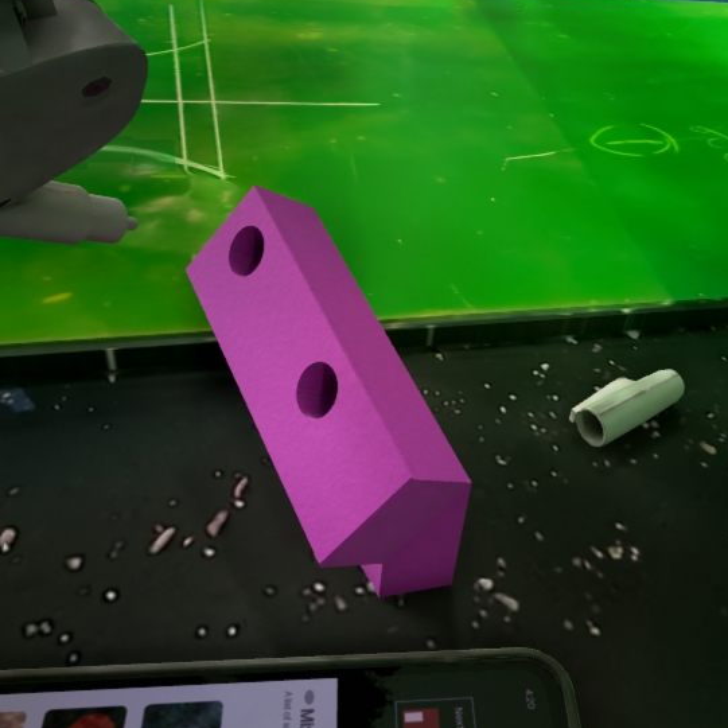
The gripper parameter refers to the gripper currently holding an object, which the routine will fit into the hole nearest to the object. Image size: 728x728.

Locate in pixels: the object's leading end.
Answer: (136,224)
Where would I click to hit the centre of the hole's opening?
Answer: (246,251)
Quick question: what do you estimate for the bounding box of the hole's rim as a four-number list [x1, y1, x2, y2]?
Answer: [228, 225, 264, 276]
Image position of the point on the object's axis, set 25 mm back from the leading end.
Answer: (28,208)
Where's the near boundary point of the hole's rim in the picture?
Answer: (262,256)
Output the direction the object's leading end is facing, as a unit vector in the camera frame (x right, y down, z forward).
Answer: [0.47, -0.01, 0.88]
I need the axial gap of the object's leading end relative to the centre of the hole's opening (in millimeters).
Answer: 32 mm
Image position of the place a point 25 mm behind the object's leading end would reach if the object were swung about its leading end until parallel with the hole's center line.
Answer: (23,189)
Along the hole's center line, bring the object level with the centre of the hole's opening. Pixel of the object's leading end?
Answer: (251,259)
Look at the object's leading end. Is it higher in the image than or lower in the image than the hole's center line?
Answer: Lower
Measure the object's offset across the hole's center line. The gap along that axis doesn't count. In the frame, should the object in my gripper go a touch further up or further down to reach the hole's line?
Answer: up
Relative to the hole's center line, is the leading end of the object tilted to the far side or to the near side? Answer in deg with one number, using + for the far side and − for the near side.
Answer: 7.3
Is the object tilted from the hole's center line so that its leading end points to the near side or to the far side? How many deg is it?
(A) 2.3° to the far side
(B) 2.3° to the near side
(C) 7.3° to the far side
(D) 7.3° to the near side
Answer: C
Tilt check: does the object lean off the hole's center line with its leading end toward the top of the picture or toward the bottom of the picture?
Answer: Up
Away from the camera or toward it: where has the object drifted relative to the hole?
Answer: Toward it
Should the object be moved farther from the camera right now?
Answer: Yes
